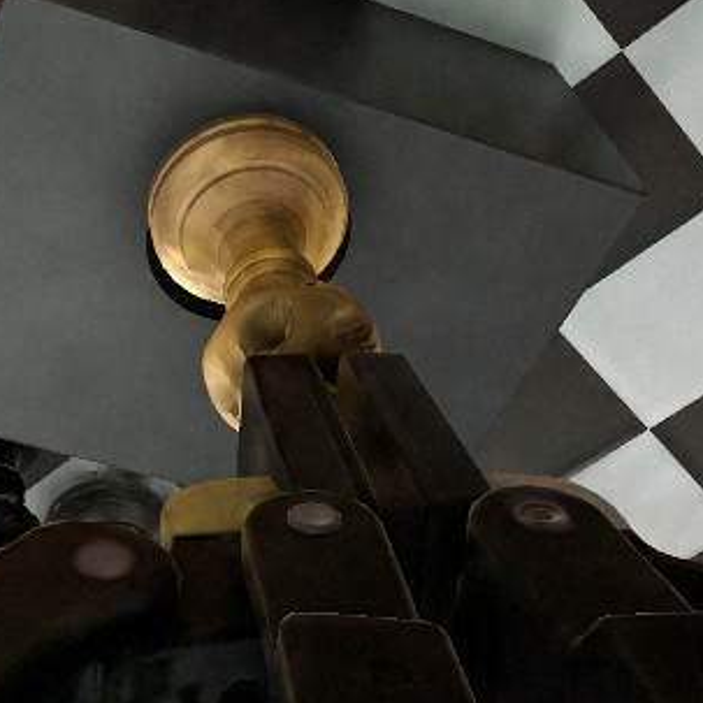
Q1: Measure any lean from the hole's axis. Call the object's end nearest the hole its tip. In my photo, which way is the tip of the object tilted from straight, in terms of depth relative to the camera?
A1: Away from the camera

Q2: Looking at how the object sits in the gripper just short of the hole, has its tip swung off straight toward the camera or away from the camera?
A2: Its tip has swung 2° away from the camera.

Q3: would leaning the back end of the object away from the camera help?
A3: yes

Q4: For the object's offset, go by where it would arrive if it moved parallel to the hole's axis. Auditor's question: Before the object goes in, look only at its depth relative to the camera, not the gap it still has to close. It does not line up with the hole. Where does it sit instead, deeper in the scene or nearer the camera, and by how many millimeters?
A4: Nearer the camera, 7.0 mm

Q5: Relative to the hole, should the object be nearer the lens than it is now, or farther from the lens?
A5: Farther
